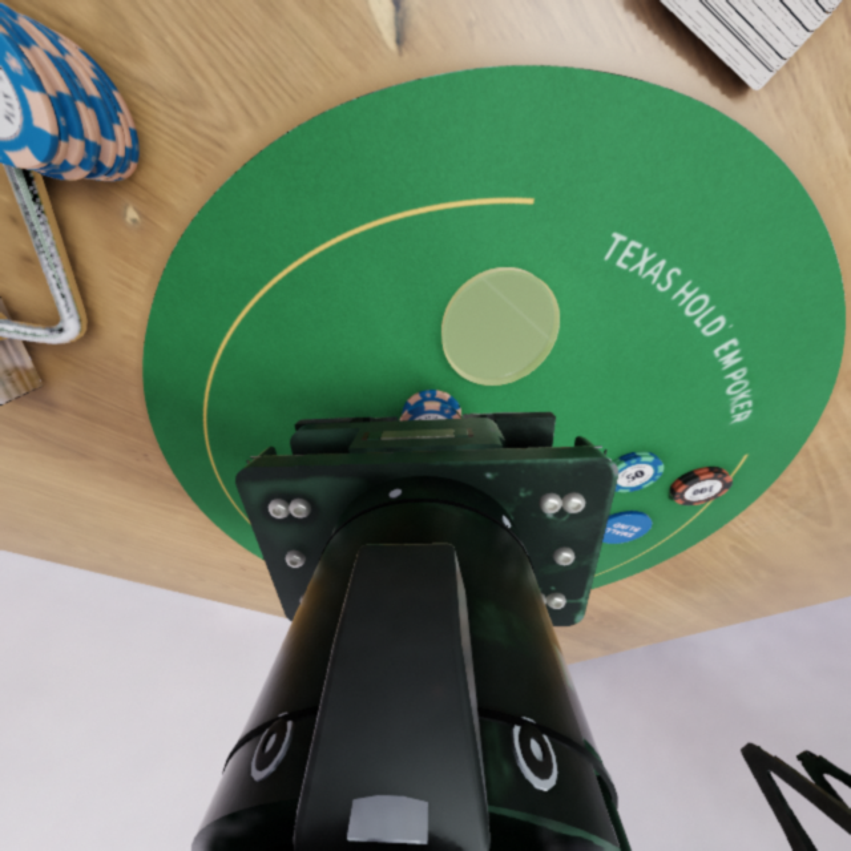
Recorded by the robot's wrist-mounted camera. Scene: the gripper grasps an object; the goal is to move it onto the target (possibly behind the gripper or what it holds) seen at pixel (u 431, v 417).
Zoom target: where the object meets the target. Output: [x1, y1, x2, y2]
[340, 360, 480, 500]
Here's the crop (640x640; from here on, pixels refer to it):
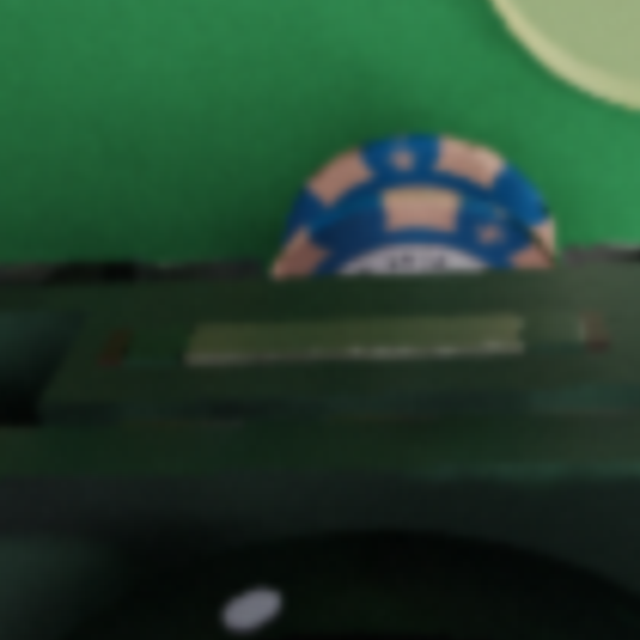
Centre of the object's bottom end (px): (416, 300)
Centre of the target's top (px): (418, 262)
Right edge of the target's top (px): (556, 261)
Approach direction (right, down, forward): [0.01, -0.61, 0.79]
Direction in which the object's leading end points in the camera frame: [0.01, -0.70, 0.72]
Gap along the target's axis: 13.2 mm
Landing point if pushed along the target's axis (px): (415, 243)
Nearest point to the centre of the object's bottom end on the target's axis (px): (418, 319)
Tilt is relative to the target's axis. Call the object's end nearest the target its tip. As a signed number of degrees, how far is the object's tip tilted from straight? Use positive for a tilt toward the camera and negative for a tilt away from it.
+6°
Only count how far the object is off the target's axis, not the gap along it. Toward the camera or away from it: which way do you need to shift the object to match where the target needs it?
Away
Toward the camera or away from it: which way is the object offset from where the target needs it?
Toward
